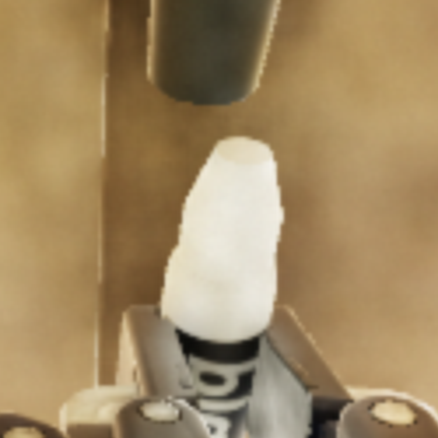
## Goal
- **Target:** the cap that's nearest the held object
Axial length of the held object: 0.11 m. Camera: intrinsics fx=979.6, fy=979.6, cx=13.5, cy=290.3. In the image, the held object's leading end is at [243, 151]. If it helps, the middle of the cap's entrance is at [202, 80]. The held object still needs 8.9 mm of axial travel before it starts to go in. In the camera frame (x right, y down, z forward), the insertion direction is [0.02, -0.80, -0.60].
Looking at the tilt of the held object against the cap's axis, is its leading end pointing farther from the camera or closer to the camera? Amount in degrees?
0°
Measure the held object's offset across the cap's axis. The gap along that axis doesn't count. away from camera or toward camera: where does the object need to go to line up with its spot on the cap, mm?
away from camera, 3 mm
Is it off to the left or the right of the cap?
right
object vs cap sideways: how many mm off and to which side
7 mm, right
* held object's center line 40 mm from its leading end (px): [206, 360]
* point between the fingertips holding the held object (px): [201, 354]
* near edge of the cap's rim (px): [197, 102]
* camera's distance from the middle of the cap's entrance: 14.4 cm
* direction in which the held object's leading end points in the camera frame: [0.02, -0.80, -0.61]
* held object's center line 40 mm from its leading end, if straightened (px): [206, 362]
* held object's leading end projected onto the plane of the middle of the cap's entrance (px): [254, 94]
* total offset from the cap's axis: 8 mm
